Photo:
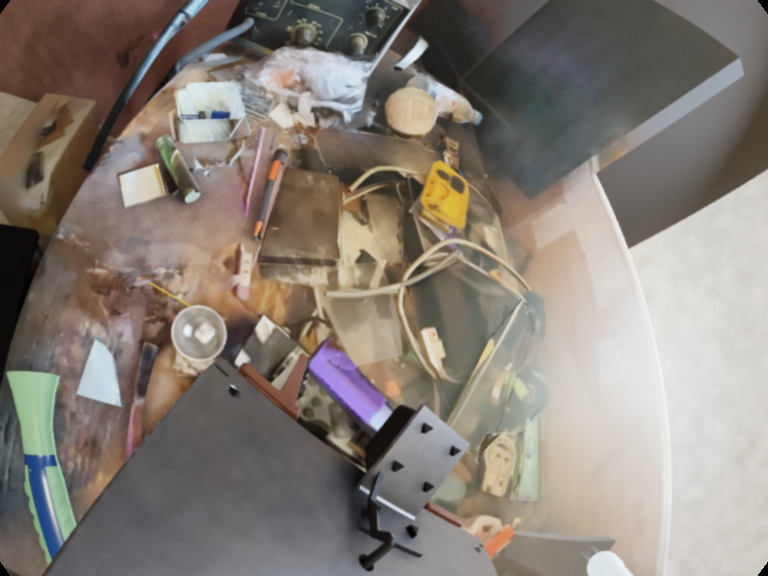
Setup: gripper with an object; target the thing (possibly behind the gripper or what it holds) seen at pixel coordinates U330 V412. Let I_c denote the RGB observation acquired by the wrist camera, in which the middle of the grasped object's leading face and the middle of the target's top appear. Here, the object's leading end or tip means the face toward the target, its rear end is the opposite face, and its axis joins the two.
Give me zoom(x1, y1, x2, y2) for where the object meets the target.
zoom(200, 266, 510, 576)
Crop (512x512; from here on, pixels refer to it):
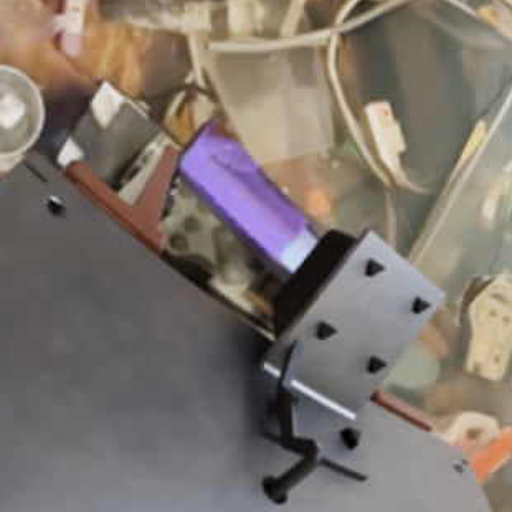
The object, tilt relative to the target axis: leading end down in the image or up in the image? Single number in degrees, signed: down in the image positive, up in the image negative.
0
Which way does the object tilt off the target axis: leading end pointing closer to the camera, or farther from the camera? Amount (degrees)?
6° closer
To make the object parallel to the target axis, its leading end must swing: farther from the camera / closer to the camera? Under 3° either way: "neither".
farther
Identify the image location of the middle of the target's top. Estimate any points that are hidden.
(215, 242)
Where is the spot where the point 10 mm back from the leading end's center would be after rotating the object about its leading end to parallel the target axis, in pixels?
(259, 207)
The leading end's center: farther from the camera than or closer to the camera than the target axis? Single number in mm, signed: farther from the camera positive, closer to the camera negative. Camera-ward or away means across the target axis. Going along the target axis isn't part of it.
3.9
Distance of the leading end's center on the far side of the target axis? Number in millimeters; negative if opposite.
3.9
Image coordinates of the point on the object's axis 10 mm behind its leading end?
(261, 206)
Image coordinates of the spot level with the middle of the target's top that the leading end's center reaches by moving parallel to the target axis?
(219, 215)
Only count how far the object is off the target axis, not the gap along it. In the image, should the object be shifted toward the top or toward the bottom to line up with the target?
Toward the bottom
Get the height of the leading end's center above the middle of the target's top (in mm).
24.2
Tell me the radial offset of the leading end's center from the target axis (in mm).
11.1
